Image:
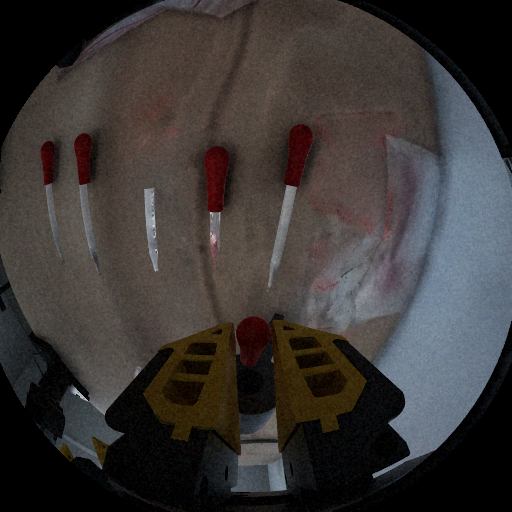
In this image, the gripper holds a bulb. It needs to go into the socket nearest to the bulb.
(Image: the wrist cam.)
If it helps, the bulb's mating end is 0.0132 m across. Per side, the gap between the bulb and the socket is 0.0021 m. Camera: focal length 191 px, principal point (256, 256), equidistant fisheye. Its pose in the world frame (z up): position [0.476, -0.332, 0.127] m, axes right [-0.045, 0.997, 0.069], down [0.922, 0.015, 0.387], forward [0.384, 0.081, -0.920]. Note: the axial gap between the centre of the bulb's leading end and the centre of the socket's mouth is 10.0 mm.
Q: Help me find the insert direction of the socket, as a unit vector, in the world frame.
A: [0.99, -0.10, 0.00]
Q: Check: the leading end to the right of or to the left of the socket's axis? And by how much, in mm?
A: left, 3.4 mm
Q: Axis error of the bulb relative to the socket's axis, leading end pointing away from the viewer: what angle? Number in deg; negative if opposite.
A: 17
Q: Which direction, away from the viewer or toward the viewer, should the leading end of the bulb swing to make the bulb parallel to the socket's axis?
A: toward
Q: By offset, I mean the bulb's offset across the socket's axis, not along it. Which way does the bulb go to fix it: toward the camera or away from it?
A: Toward the camera, 9.7 mm.
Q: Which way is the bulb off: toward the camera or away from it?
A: Away from the camera, 9.7 mm.
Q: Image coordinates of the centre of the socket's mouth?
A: (249, 381)
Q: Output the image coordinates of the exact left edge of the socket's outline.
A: (234, 377)
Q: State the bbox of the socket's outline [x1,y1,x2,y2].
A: [234, 369, 264, 393]
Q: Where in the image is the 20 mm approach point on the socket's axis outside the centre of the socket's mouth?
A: (254, 362)
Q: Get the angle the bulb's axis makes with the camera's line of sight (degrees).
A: 20°
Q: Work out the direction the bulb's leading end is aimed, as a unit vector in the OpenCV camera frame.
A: [-0.09, 0.77, 0.63]
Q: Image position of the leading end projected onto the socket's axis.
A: (251, 372)
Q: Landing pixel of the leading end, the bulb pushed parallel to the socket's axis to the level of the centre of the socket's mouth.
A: (246, 367)
